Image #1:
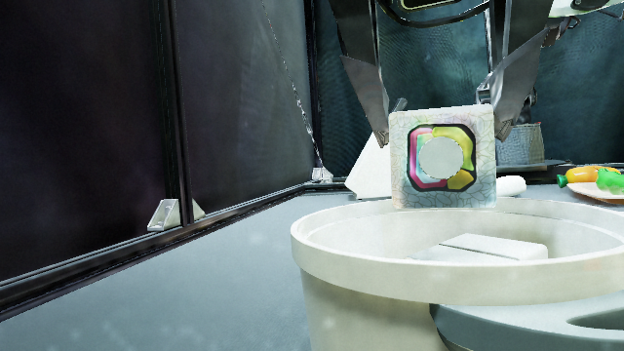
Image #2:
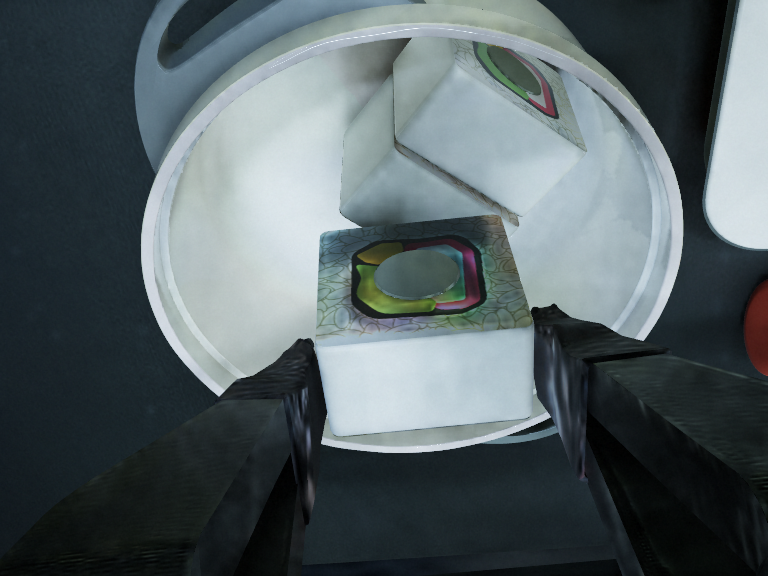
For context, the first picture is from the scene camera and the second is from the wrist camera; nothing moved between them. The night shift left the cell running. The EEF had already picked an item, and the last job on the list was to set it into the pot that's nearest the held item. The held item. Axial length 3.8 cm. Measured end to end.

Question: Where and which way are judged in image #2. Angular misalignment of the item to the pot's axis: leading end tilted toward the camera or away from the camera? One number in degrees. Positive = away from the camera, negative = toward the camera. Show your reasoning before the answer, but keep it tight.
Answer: If it were straight, the item would be seen about 38° from end-on
It's seen about 34° from end-on
Its tail end leans 38 - 34 = 4° toward the camera, so its leading end points away from the camera
Answer: 4

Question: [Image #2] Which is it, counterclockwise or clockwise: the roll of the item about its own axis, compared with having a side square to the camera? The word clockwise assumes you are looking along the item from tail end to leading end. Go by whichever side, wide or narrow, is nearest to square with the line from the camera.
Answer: clockwise

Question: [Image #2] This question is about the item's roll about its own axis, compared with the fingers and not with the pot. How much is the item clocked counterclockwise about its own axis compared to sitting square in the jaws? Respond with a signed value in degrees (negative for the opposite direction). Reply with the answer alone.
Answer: 0

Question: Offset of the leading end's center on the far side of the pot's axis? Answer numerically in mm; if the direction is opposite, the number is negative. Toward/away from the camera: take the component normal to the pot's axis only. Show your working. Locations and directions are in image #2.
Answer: Image #2: leading end at [413, 265], pot at [413, 282]
Image #1: leading end at [441, 206], pot at [441, 216]
Let g be the gap along the axis, d the offset away from image #2's camera, and s the offset to the right in image #2
s ≈ 0.4 mm
In image #2 it looks -3.5 mm out along the axis: 0.64 g + 0.77 d = -3.5
In image #1 it looks 4.2 mm out along the axis: 0.98 g - 0.19 d + 0.01 s = 4.2
Solving: g = 2.9 mm, d = -7.0 mm
Answer: -7.0

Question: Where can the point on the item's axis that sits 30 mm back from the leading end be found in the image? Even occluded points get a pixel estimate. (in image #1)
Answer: [437, 131]

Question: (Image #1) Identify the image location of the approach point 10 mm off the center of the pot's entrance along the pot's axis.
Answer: [440, 190]

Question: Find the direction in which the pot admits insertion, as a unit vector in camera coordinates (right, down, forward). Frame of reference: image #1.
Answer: [0.07, 1.00, 0.06]

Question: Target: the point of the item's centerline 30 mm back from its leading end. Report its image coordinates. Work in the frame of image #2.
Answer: [425, 357]

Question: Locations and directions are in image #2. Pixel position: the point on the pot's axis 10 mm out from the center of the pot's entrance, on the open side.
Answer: [416, 312]

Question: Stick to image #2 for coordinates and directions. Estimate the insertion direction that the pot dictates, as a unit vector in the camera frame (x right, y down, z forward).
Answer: [-0.04, -0.64, 0.77]

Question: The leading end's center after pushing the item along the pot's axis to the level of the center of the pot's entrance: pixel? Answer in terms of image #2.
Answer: [412, 257]

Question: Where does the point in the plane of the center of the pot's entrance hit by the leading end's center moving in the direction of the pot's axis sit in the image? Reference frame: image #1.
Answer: [441, 213]

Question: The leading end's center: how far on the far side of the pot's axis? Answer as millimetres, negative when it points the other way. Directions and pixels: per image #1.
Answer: 7.0

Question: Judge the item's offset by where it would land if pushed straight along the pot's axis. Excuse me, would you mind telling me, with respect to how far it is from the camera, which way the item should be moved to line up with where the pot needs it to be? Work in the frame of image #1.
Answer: Nearer the camera
